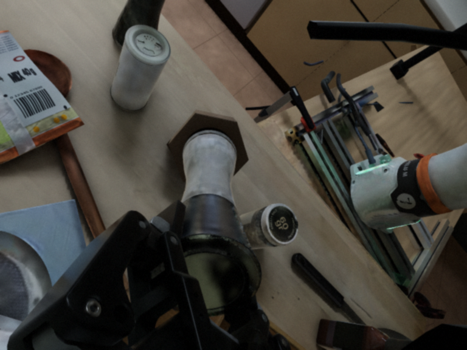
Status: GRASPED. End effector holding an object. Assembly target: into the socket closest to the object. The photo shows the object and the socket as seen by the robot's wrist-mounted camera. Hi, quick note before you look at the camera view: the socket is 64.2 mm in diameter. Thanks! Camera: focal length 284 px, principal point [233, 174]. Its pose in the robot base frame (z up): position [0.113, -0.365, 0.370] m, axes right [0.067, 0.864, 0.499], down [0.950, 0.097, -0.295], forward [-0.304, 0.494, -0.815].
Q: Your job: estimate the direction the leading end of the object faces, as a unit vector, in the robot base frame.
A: [-0.69, 0.35, -0.63]
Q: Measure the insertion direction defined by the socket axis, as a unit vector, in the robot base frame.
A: [-0.59, 0.34, -0.73]
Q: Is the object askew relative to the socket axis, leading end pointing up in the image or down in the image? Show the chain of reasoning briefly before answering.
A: Leading end at [209, 156]
50 mm back along its center line: [209, 174]
If it were straight, that would be at [211, 168]
The difference has a component of 6.3 px down in the image
At about 0.94 px/mm, that's 6.3 / 0.94 = 6.7 mm
Its rear end leans asin(6.7 / 50) = 8° that way, so its leading end points up in the image
So: Up
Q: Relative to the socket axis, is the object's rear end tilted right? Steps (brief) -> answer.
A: Leading end at [209, 156]
50 mm back along its center line: [209, 174]
If it were straight, that would be at [211, 168]
The difference has a component of 2.3 px left
At about 0.99 px/mm, that's 2.3 / 0.99 = 2.3 mm
Its rear end leans asin(2.3 / 50) = 3° that way, so its leading end points right
So: No
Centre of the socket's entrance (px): [209, 152]
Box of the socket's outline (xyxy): [184, 127, 234, 176]
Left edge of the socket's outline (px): [183, 153]
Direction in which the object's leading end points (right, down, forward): [-0.06, -0.44, 0.90]
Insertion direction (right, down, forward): [-0.11, -0.31, 0.94]
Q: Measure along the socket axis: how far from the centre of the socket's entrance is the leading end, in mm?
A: Can't tell exactly when looking along the axis: roughly 3 to 40 mm. A side view would settle it.
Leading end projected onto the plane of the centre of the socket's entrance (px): [209, 150]
